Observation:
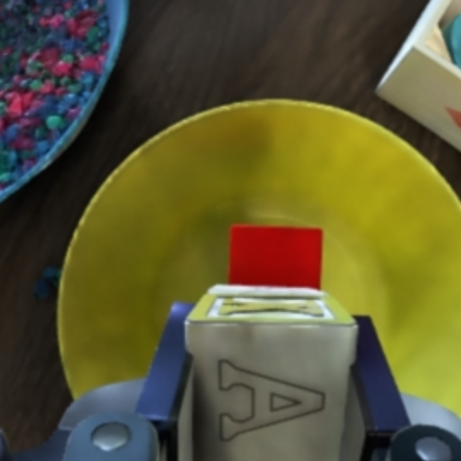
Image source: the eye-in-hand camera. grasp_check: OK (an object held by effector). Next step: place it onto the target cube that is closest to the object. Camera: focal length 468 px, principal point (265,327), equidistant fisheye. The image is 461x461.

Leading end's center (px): (268,357)
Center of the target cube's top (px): (266,351)
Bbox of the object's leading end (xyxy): [204, 292, 333, 416]
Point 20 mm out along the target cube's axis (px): (272,368)
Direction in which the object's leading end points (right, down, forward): [-0.01, -0.24, 0.97]
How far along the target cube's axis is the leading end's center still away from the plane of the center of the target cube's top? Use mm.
Hard to tell when looking along the axis: probably 1 to 14 mm. A look from the side would help.
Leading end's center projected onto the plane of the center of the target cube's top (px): (266,352)
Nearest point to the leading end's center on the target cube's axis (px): (268,355)
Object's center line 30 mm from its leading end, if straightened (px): (278,390)
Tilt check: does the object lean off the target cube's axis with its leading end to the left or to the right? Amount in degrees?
Right, 2.6 degrees
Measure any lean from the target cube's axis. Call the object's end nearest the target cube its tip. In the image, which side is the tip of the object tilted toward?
Right
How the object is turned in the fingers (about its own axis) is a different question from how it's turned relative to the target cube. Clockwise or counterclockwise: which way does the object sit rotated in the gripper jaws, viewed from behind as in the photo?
Counterclockwise
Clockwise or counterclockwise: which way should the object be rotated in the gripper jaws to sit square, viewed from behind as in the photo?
Clockwise
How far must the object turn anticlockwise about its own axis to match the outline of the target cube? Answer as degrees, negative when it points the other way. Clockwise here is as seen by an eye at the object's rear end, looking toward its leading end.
-1.8
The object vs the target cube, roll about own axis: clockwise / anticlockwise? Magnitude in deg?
Anticlockwise, 1.8 degrees
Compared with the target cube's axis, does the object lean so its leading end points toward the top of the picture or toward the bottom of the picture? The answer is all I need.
Up
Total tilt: 7.0 degrees
